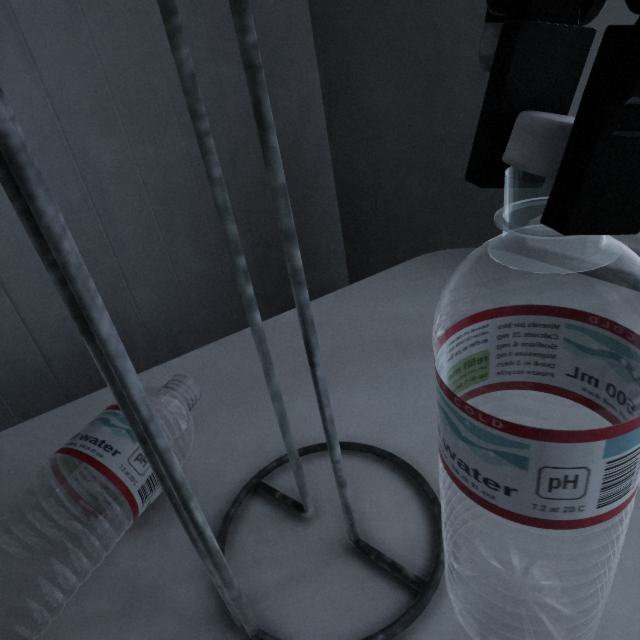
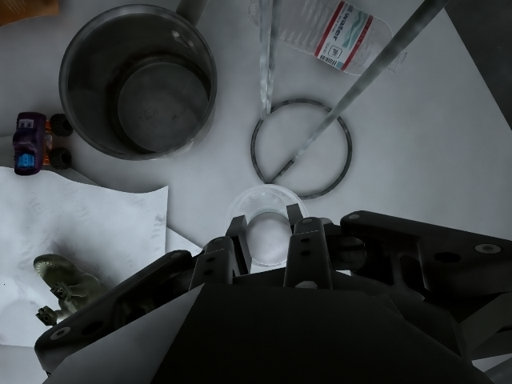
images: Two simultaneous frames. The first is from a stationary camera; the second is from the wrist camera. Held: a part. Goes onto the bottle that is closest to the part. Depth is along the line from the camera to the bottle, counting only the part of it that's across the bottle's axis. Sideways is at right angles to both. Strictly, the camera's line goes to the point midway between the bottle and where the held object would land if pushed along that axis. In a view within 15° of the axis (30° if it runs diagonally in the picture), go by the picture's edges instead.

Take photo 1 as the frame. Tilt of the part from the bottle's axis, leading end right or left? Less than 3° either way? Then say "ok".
left
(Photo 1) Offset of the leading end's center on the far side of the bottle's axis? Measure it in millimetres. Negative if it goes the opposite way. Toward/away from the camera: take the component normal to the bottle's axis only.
0.0
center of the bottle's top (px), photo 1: (553, 213)
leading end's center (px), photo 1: (560, 171)
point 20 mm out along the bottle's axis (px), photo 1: (562, 129)
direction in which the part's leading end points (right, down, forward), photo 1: [-0.14, 0.84, 0.52]
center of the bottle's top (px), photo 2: (269, 231)
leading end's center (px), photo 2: (269, 234)
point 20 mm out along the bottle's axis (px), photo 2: (271, 236)
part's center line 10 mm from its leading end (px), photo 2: (270, 242)
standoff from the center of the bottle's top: 10.5 mm
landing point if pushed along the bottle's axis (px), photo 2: (269, 232)
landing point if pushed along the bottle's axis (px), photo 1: (555, 213)
